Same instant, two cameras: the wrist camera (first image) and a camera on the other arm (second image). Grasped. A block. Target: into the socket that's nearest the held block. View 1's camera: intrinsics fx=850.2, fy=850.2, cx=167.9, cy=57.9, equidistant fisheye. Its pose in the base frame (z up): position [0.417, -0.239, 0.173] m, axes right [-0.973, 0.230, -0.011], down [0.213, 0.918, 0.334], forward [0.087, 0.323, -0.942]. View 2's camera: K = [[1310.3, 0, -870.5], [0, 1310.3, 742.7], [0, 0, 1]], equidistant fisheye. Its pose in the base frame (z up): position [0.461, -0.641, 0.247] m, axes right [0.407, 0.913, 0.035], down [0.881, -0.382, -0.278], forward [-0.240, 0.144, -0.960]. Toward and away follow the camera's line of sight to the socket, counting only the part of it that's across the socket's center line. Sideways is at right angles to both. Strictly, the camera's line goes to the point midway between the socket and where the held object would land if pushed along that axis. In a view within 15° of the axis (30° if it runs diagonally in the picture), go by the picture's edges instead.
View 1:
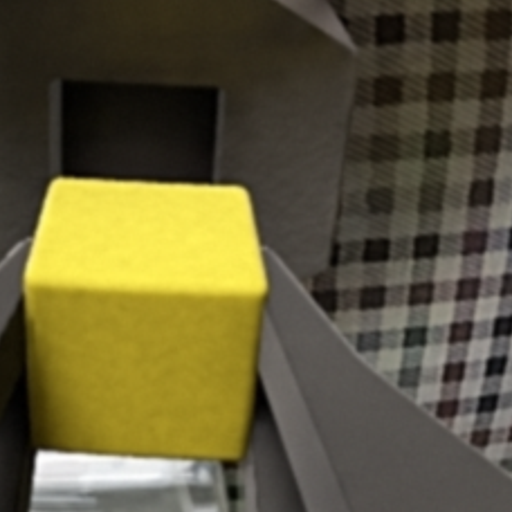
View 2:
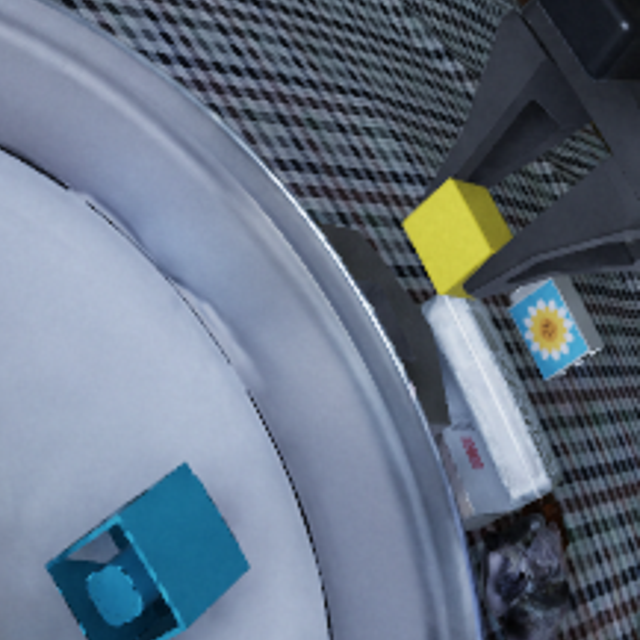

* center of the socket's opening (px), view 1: (134, 162)
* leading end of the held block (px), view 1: (146, 265)
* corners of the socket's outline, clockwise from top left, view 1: (48, 78), (226, 87), (214, 238), (51, 230)
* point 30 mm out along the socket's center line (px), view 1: (125, 253)
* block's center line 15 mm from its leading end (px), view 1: (142, 322)
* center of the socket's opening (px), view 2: (379, 319)
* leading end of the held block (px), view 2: (438, 262)
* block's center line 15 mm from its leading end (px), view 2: (466, 238)
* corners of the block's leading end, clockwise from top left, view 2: (399, 222), (437, 229), (474, 301), (438, 297)
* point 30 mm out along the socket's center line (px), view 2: (436, 274)
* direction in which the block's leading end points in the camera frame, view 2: [0.02, 0.27, 0.96]
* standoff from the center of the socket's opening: 33 mm
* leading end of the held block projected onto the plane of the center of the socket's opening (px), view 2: (375, 311)
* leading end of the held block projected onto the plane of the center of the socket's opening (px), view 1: (152, 163)

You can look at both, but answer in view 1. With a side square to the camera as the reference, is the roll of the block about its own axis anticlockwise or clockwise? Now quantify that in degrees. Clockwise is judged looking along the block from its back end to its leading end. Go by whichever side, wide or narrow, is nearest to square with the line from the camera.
1° anticlockwise

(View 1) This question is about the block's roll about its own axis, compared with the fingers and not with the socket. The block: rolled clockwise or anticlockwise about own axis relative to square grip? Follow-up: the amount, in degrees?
1° clockwise

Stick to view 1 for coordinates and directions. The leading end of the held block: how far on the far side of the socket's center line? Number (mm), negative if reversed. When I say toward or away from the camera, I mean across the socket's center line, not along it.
0
